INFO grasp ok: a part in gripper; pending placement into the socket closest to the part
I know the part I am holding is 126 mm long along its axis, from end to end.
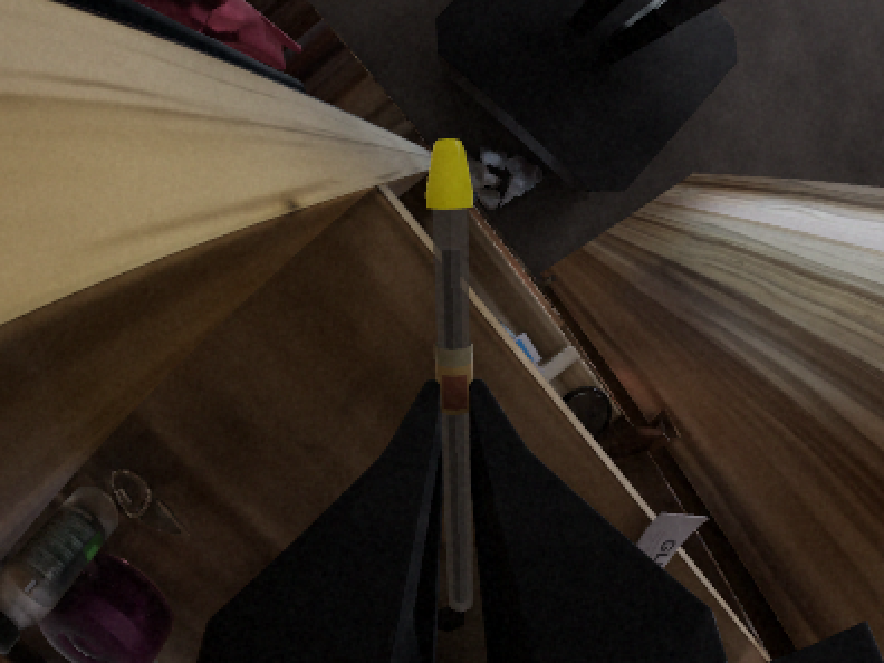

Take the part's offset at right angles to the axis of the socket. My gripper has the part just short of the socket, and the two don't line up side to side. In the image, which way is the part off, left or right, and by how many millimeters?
Right, 4.0 mm
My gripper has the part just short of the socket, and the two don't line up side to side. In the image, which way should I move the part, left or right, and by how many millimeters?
Left, 4.0 mm
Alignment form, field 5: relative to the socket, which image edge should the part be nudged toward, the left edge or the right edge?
Left edge
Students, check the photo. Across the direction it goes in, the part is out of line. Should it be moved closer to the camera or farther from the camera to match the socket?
Closer
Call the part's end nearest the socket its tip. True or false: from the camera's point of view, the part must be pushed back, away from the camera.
False
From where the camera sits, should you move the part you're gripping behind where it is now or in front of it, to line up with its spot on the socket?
In front
